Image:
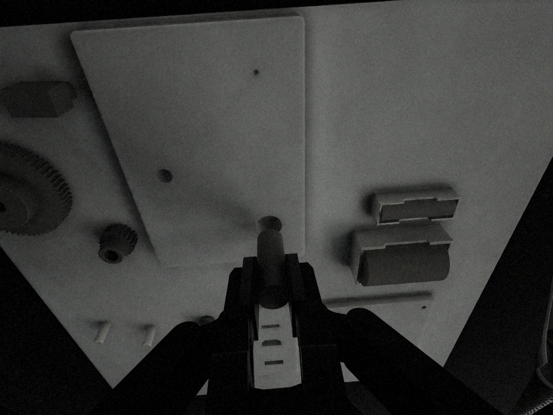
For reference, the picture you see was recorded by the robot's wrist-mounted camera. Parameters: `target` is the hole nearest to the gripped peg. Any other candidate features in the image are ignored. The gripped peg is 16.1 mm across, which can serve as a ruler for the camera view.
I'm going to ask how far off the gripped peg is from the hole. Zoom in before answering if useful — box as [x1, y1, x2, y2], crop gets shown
[190, 200, 330, 340]
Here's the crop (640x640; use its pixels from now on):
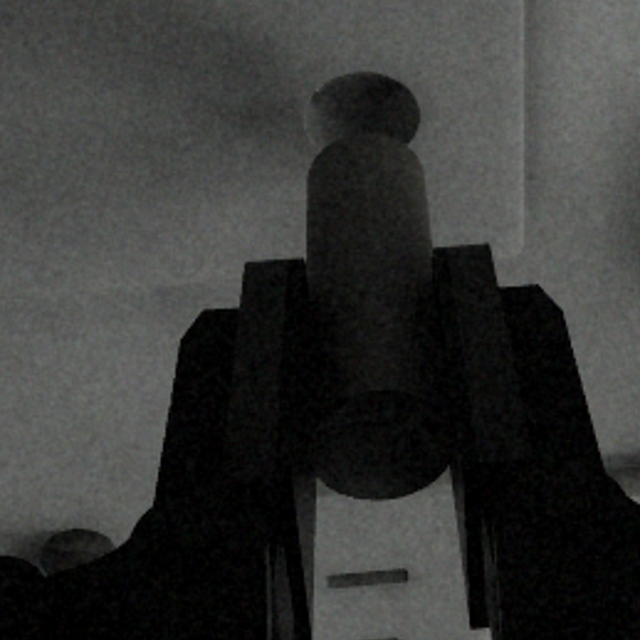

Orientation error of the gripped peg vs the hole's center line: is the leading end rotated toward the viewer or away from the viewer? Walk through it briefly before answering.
If it were straight, the gripped peg would be seen about 42° from end-on
It's seen about 35° from end-on
Its rear end leans 42 - 35 = 7° toward the viewer, so its leading end points away from the viewer
So: Away
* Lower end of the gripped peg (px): (366, 180)
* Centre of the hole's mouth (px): (361, 119)
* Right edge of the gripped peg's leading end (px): (424, 176)
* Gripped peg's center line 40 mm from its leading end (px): (376, 388)
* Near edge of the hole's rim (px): (359, 73)
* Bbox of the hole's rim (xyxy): [304, 73, 419, 162]
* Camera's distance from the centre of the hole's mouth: 20.5 cm
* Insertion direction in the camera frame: [-0.06, -0.58, 0.81]
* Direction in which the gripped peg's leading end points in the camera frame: [-0.05, -0.49, 0.87]
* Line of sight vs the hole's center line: 39°
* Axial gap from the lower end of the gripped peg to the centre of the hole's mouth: 15.6 mm
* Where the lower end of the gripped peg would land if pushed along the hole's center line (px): (361, 109)
